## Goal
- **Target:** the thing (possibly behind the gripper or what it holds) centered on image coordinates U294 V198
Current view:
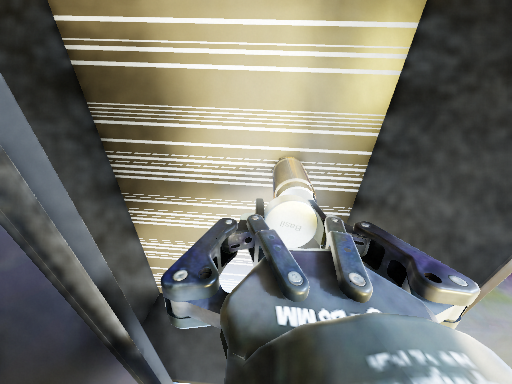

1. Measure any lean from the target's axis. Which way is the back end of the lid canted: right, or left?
It's canted right.
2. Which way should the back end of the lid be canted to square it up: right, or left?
It should be canted left.
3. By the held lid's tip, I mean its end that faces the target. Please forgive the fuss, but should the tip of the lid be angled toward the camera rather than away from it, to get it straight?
Yes
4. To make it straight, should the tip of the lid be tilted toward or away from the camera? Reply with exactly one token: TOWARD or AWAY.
TOWARD
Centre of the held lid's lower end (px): (287, 217)
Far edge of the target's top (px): (297, 214)
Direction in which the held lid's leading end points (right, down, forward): [0.00, -0.33, 0.95]
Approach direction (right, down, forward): [0.07, -0.48, 0.88]
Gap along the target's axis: 35 mm
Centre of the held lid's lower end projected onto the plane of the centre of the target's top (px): (284, 197)
